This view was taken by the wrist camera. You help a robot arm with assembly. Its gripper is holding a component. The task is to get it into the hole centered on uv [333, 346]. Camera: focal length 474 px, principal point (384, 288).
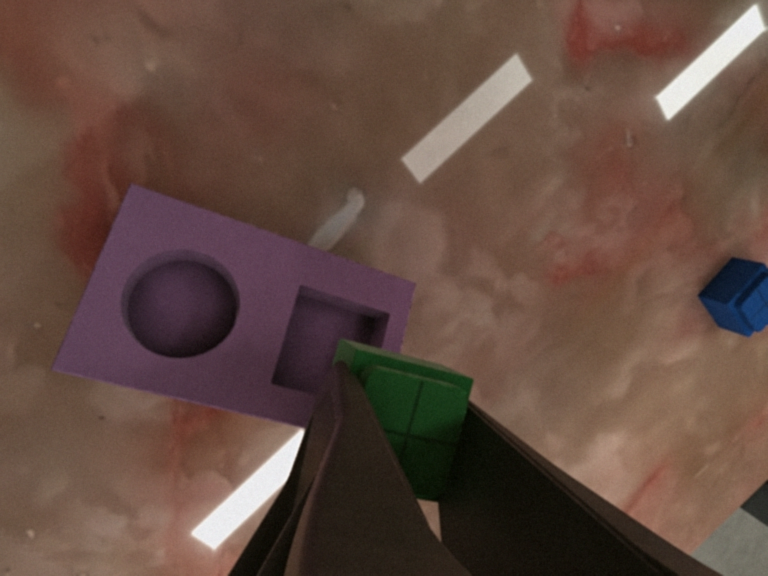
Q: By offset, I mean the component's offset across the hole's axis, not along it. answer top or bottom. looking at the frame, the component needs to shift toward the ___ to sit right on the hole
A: top
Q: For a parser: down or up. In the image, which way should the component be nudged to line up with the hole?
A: up
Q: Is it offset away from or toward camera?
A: Away
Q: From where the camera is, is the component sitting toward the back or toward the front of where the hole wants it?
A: back
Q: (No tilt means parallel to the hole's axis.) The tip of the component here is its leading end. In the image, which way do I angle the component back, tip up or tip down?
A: Tip down
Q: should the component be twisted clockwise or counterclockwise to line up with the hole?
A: clockwise
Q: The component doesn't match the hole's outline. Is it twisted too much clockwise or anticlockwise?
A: anticlockwise
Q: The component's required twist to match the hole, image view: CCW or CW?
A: CW
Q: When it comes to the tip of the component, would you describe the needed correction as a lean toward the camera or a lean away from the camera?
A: Toward
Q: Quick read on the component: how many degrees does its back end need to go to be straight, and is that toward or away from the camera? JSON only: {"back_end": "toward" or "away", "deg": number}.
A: {"back_end": "away", "deg": 4}
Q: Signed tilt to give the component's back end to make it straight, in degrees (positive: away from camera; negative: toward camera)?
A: +4°
